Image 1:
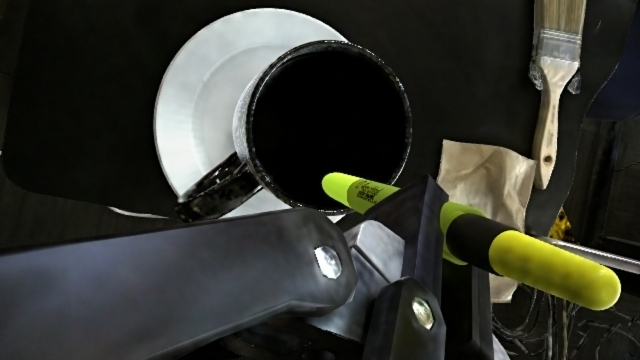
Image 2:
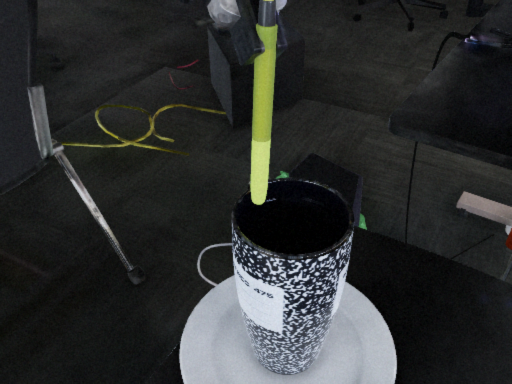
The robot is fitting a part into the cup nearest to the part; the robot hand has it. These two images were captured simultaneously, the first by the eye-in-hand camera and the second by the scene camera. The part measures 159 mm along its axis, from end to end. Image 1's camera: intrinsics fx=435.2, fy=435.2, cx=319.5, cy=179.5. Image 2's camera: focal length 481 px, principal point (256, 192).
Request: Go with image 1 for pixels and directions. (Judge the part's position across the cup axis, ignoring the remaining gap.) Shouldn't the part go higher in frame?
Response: Yes
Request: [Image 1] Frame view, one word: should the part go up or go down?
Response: up
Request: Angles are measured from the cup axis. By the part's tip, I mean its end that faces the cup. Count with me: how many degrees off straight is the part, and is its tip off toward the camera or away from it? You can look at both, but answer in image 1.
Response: 5 degrees, away from the camera.
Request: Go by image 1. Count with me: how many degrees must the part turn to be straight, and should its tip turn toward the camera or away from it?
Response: 5 degrees, toward the camera.
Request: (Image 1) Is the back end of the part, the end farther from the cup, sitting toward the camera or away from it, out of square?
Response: Toward the camera
